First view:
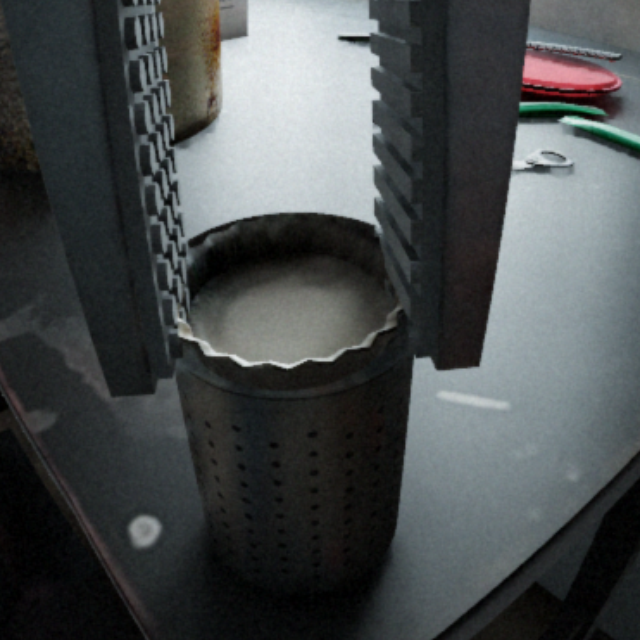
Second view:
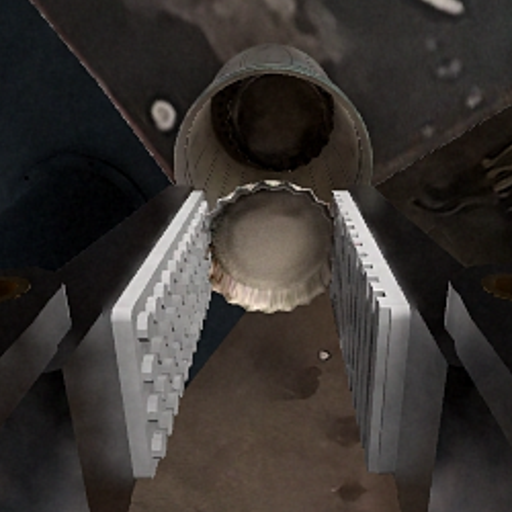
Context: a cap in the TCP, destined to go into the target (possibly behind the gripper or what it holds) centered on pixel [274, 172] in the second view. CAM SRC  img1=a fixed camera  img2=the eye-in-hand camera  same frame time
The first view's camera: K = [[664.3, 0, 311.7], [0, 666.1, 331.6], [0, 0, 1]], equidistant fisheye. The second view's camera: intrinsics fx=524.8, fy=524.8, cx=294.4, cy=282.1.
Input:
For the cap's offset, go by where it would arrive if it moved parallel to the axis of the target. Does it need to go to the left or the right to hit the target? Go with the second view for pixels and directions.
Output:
right
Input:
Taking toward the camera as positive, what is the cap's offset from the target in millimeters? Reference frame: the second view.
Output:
-13 mm
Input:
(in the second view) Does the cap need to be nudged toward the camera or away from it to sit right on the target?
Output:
Toward it
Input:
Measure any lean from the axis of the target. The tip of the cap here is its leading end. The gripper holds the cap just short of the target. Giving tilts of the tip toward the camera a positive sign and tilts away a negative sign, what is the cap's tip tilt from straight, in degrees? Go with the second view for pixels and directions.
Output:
+5°
